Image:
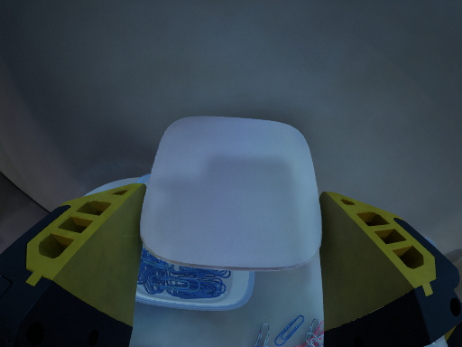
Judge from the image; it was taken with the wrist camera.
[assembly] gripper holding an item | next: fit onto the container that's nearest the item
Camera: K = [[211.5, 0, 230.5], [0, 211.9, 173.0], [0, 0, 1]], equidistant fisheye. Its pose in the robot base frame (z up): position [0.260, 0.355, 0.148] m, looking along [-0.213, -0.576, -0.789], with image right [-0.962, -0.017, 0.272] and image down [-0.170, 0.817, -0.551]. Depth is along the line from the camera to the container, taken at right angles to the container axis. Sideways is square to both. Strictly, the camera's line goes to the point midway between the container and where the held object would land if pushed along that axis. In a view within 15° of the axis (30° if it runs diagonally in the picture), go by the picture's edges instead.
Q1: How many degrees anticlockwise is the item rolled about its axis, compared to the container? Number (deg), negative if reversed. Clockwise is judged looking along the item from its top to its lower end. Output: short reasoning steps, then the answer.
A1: Across its lower end, its midline runs from [153, 178] to [313, 188]
Matched to the container, that would run from [152, 180] to [312, 187]
So it's rolled about 1° clockwise
=> -1
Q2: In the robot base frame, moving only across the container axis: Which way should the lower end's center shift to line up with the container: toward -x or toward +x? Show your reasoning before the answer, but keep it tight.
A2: Move to the right ≈ -9.3 mm, along [-0.94, 0.33, 0.00]
Move further from the camera ≈ -24.2 mm, along [-0.33, -0.94, 0.00]
x: -9.3 × -0.94 + -24.2 × -0.33 = 16.7 mm
=> +x
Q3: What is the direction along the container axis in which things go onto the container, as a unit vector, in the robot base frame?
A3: [0.00, 0.00, -1.00]
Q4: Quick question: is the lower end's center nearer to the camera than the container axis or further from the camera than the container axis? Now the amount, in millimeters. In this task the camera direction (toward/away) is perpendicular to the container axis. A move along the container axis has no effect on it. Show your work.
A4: Lower end at [233, 184], container at [188, 236]
Gap along the axis ≈ 26.8 mm
Pushed straight on, it lands at [220, 207]
Its miss has a component of 40.1 px further from the camera
Scale that way ≈ 1.65 px/mm
Offset = 40.1 / 1.65 = 24.3 mm
=> Further, 24.3 mm
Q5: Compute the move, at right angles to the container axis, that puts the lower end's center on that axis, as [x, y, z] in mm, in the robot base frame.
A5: [16.7, 19.8, 0.0]
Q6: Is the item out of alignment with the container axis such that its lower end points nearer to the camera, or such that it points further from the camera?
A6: Further
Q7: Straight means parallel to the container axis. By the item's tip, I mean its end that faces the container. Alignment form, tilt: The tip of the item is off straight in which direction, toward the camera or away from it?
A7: The tip is off straight by 8° away from the camera.
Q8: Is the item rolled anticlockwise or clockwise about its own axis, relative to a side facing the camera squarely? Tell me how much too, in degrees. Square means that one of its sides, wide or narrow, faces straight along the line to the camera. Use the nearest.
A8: Anticlockwise, 4°
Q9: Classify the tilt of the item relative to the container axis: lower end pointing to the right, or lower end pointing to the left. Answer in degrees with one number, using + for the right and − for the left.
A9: 11
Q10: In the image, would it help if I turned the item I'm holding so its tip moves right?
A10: No
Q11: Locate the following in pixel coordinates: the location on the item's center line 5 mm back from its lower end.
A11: [234, 179]
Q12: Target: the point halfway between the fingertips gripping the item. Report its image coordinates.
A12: [233, 196]
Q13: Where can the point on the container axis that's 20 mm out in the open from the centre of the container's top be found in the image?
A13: [192, 223]
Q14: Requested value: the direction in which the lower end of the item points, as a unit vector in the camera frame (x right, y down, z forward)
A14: [-0.05, 0.52, 0.85]
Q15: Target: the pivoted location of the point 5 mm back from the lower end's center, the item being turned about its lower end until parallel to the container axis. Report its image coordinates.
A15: [237, 178]
